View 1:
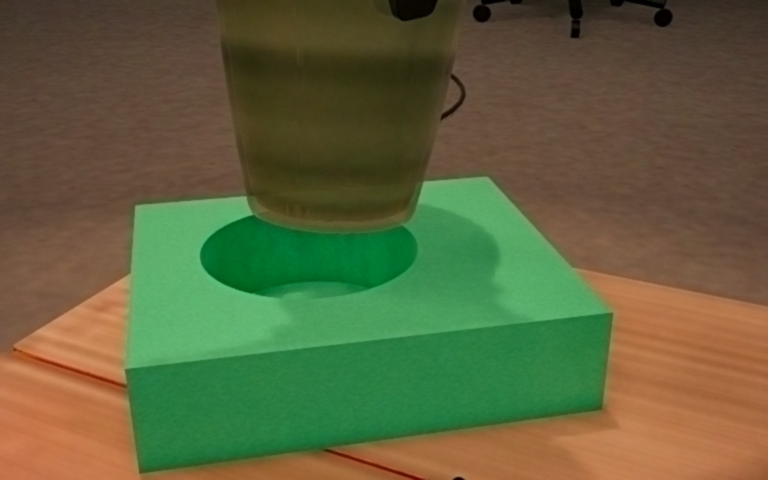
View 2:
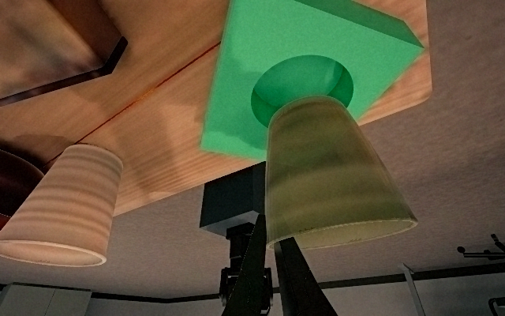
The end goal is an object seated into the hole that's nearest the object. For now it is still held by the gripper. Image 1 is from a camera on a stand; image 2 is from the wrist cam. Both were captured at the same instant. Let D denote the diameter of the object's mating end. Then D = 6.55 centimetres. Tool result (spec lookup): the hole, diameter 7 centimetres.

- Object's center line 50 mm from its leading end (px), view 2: [322, 185]
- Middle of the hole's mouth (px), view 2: [300, 101]
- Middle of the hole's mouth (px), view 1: [309, 247]
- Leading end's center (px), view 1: [331, 213]
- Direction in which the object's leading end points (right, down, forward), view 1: [-0.06, 0.96, 0.27]
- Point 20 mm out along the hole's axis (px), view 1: [307, 189]
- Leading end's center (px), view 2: [305, 120]
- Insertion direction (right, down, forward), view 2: [0.00, -0.82, 0.58]
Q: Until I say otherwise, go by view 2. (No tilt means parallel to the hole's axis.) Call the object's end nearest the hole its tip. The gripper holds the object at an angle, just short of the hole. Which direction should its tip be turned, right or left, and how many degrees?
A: Right, 4 degrees
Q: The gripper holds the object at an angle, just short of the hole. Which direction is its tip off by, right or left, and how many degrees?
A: Left, 4 degrees
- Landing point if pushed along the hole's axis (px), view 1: [332, 236]
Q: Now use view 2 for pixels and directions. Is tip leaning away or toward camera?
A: toward
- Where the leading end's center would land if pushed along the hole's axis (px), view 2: [304, 112]
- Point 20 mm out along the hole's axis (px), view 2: [304, 122]
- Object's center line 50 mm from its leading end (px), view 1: [338, 59]
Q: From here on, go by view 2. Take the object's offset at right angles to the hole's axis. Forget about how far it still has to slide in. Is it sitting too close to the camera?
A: No
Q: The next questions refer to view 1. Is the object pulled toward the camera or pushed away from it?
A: pushed
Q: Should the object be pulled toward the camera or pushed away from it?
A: pulled
